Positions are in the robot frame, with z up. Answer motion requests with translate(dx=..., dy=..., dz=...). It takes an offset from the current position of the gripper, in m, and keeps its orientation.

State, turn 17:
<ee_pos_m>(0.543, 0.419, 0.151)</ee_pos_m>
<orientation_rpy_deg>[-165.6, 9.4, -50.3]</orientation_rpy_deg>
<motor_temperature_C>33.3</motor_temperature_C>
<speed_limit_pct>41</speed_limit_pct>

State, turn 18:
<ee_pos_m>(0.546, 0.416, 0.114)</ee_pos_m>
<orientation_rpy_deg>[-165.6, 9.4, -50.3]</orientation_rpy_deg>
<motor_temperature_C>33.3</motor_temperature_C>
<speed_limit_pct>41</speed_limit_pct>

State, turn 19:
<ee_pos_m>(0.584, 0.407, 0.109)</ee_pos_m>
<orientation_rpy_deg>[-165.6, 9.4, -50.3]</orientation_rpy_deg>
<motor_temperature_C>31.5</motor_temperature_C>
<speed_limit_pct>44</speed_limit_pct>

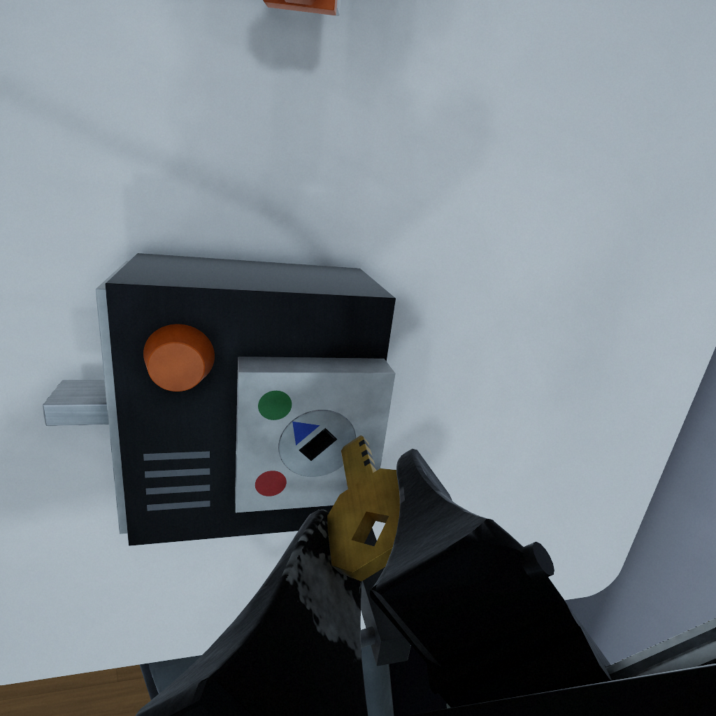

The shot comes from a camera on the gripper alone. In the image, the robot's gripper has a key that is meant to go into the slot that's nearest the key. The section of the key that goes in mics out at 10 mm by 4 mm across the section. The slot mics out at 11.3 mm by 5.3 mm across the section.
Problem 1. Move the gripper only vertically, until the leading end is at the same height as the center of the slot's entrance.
translate(dx=0.000, dy=0.000, dz=-0.007)
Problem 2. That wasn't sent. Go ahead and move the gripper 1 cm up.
translate(dx=0.000, dy=0.000, dz=0.010)
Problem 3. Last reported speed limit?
44%
